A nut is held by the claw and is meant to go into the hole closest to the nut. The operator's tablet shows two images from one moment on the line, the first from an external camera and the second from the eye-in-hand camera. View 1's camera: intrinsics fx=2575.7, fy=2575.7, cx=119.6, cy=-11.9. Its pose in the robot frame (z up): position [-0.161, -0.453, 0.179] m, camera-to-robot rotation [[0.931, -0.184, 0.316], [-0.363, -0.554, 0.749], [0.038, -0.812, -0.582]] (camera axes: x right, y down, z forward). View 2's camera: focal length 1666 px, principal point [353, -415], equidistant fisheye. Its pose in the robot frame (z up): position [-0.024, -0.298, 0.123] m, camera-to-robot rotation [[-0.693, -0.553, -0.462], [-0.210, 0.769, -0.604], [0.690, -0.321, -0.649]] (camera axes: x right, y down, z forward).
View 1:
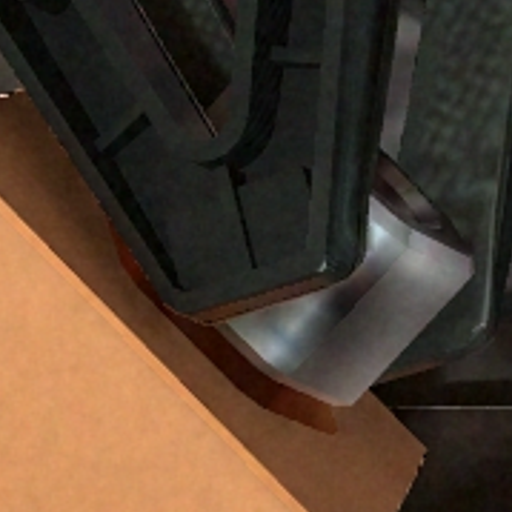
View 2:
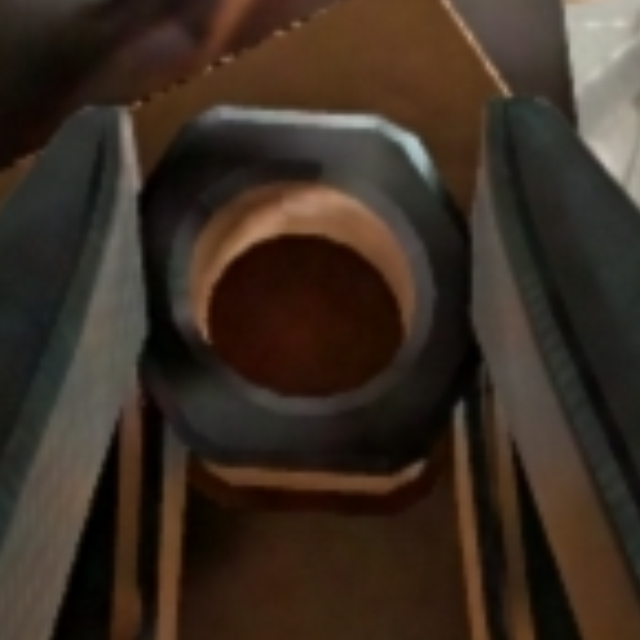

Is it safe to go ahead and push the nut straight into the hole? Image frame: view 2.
No. Swing the nut's tail end 3° toward the top of the picture, pivoting on its leading end. Then slide it straight in.
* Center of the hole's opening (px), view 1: [219, 314]
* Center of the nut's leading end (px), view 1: [233, 308]
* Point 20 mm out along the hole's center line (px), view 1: [397, 135]
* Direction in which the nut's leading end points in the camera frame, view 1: [-0.65, 0.74, 0.17]
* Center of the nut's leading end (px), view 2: [305, 330]
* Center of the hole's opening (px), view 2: [307, 340]
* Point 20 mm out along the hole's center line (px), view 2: [303, 263]
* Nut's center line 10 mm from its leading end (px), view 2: [303, 302]
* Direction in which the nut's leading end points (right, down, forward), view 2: [-0.01, 0.58, 0.82]
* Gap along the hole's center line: 1.2 mm
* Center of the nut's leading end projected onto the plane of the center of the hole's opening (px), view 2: [305, 334]
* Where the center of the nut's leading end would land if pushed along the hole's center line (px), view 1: [223, 319]
